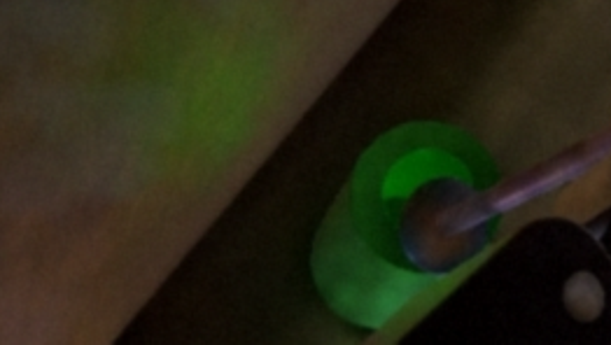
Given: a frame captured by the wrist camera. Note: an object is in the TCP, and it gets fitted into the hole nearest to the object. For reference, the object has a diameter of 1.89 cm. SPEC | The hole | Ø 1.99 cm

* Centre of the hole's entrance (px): (429, 193)
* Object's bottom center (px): (442, 225)
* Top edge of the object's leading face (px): (452, 179)
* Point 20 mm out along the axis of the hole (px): (457, 157)
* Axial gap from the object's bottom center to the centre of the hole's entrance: 4 mm
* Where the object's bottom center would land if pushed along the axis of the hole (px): (436, 232)
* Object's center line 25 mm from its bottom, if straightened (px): (480, 180)
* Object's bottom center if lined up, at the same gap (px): (435, 186)

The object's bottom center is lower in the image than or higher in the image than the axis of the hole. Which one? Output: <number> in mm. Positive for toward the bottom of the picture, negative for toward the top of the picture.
8

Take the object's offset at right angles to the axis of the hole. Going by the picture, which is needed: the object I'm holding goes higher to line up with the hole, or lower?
higher

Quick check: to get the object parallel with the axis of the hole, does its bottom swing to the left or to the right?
Right

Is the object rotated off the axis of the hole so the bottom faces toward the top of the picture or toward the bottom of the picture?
Up

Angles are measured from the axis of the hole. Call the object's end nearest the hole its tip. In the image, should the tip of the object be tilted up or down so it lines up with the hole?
down
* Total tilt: 10.4 degrees
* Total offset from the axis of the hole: 8 mm
